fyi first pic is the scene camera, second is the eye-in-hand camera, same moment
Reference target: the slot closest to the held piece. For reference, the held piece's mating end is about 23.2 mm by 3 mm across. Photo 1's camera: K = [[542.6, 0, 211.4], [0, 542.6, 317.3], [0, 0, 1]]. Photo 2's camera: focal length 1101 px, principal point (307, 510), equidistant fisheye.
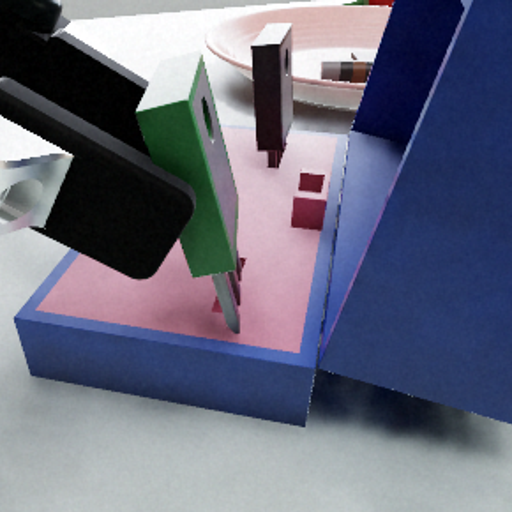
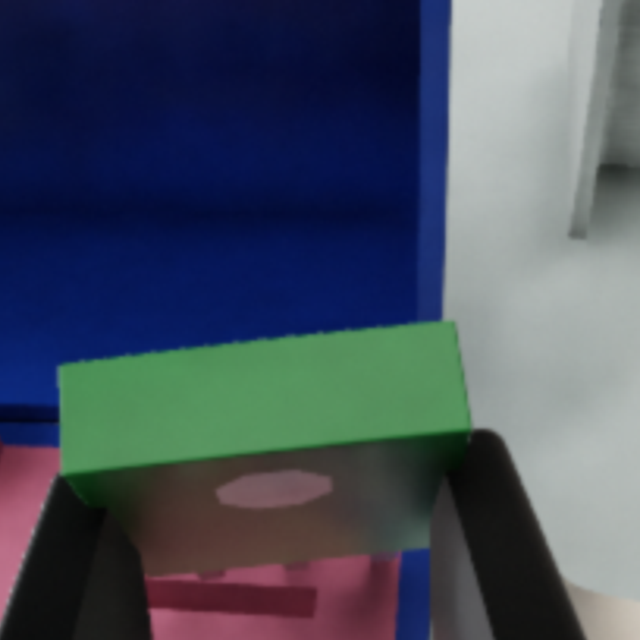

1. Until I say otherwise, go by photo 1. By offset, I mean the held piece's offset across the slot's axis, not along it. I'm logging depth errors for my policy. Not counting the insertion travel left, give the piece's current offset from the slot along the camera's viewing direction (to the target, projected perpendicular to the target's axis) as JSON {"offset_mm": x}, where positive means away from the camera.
{"offset_mm": -10.5}
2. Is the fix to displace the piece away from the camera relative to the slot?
Yes
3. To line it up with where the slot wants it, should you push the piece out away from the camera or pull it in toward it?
Push out
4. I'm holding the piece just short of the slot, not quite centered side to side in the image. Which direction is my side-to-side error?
Rightward.
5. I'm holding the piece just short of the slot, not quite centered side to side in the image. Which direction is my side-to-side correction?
Leftward.
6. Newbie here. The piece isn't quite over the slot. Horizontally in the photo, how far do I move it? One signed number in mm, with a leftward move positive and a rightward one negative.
+2.3 mm
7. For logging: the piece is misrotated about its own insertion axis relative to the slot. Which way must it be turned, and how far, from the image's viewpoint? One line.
clockwise 10 degrees
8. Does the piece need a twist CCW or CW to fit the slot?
It needs a 10° twist CW.
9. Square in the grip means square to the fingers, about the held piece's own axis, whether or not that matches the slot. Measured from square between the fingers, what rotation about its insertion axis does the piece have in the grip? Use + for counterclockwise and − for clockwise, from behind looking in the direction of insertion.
2°
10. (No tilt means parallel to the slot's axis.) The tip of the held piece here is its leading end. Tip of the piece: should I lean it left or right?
Left.
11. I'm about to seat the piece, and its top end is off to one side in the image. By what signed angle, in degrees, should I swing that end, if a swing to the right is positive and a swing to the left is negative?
15°
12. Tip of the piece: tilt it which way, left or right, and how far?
15° to the left
